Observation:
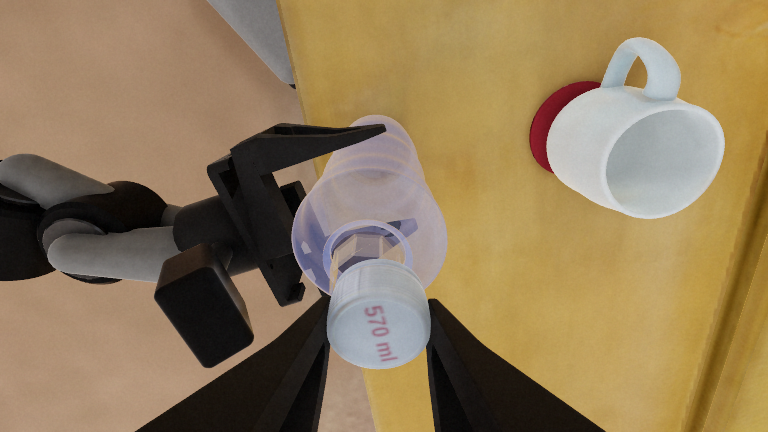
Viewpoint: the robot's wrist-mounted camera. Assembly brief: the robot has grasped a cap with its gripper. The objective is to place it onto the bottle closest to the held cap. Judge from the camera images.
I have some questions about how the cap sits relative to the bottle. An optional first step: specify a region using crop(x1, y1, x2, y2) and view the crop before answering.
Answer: crop(290, 180, 490, 380)
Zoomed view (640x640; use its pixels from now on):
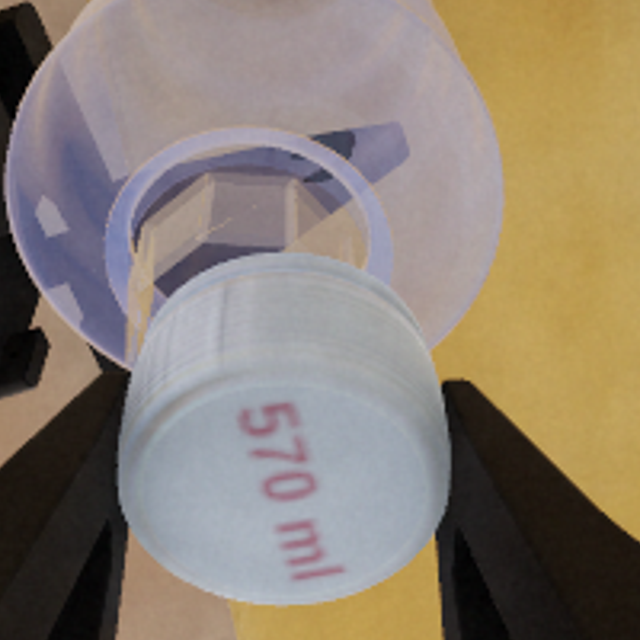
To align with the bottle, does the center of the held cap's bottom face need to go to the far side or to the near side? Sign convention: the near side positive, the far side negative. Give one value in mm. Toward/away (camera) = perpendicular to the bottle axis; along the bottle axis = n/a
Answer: +1.9
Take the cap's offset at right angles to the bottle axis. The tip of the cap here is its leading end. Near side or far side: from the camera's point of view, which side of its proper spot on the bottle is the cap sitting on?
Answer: Far side
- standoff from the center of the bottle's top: 3.7 mm
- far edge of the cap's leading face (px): [278, 477]
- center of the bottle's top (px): [240, 334]
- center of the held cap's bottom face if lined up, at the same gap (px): [239, 353]
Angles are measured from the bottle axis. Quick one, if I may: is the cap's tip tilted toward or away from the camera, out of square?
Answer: Toward
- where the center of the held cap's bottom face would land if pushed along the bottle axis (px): [285, 350]
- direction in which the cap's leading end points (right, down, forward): [-0.01, -0.45, 0.90]
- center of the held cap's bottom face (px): [285, 369]
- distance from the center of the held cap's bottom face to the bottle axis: 5.5 mm
